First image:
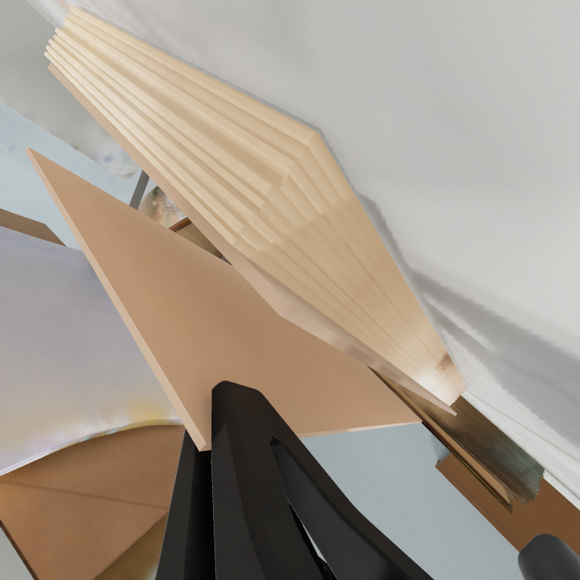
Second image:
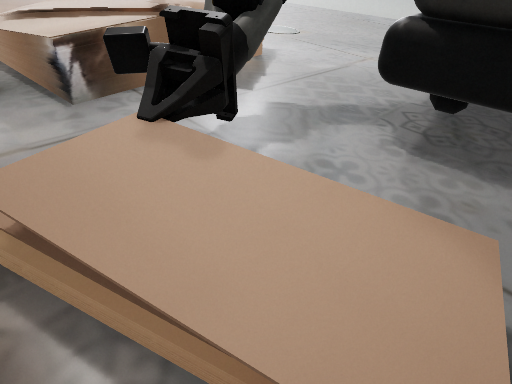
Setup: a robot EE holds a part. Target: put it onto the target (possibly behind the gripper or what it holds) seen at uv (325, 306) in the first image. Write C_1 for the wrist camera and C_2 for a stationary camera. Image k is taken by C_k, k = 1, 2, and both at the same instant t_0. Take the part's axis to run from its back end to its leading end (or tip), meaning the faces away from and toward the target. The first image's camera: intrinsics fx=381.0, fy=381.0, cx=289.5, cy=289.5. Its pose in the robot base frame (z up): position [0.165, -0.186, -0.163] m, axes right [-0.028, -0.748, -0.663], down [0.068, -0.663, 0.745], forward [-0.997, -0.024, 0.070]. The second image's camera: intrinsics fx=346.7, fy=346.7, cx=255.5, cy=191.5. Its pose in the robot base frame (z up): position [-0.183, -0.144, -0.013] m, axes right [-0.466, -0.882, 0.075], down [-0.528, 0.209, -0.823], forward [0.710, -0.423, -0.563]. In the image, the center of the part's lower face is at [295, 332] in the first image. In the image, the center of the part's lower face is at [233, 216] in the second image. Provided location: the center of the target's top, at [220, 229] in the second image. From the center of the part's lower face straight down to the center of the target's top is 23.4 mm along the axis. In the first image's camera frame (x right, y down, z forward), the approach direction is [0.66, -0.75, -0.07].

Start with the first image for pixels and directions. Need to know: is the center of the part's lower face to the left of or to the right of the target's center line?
left

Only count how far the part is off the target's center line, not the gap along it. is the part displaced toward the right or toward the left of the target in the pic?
toward the left

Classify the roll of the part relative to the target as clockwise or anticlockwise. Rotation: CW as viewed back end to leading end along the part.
clockwise

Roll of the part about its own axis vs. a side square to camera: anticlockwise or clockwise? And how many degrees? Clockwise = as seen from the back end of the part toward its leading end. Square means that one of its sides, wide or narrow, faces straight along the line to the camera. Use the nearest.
anticlockwise, 26°

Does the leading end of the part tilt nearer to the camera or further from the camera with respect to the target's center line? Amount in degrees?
nearer, 1°

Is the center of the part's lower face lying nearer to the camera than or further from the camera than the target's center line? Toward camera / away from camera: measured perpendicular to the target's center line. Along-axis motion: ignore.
further

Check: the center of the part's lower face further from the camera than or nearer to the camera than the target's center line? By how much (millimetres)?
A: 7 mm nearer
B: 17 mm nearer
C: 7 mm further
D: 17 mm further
D
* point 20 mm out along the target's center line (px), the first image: [300, 334]
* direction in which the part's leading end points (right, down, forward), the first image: [0.65, -0.75, -0.09]
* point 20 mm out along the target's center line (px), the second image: [221, 203]
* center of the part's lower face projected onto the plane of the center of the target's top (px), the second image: [231, 247]
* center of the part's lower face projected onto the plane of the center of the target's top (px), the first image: [323, 302]
